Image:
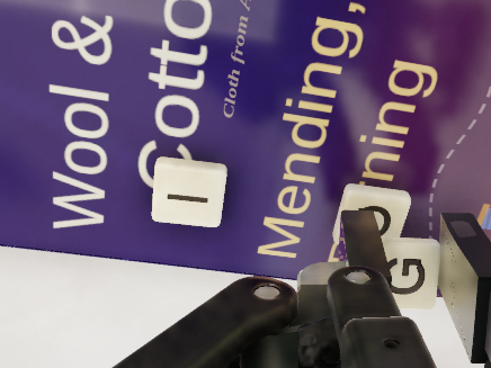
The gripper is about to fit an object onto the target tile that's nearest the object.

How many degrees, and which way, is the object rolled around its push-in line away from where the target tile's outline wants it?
8° counterclockwise.
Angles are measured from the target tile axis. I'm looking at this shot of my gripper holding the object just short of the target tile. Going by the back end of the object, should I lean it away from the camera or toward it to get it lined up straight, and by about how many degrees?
Away from the camera, 19°
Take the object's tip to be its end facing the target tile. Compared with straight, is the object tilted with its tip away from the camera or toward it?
It's tilted with its tip away from the camera.
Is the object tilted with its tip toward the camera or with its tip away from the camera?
It's tilted 19° with its tip away from the camera.
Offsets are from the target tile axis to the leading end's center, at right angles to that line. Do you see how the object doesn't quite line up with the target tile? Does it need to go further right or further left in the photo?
It needs to go further left.
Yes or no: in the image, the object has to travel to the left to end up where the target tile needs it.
Yes
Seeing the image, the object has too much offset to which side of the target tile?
The right
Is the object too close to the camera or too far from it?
Too far
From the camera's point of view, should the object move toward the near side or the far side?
Toward the near side.
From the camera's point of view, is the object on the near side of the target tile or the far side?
The far side.
